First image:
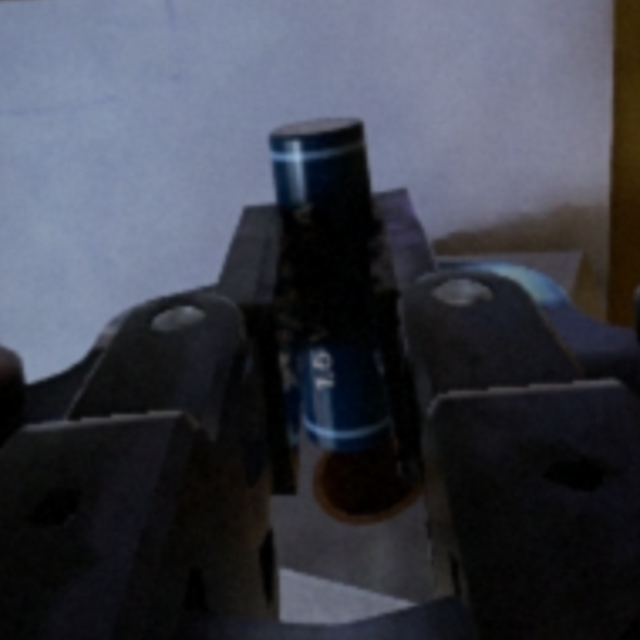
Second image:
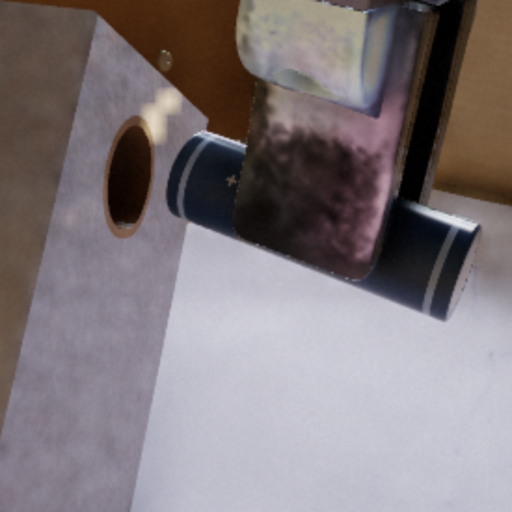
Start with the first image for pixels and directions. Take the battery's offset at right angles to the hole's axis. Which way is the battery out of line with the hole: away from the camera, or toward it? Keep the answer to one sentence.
It is out of line toward the camera.
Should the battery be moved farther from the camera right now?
Yes
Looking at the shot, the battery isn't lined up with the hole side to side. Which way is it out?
Left
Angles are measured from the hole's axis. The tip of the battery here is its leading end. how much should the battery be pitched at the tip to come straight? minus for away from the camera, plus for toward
-5°
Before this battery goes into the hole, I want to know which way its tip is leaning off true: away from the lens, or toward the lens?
Toward the lens
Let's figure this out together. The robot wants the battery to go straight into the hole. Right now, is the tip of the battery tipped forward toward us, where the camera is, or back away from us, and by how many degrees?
Forward toward us, 5 degrees.
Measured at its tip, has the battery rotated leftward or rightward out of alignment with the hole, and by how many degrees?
Leftward, 14°
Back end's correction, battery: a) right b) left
b
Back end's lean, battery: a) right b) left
a
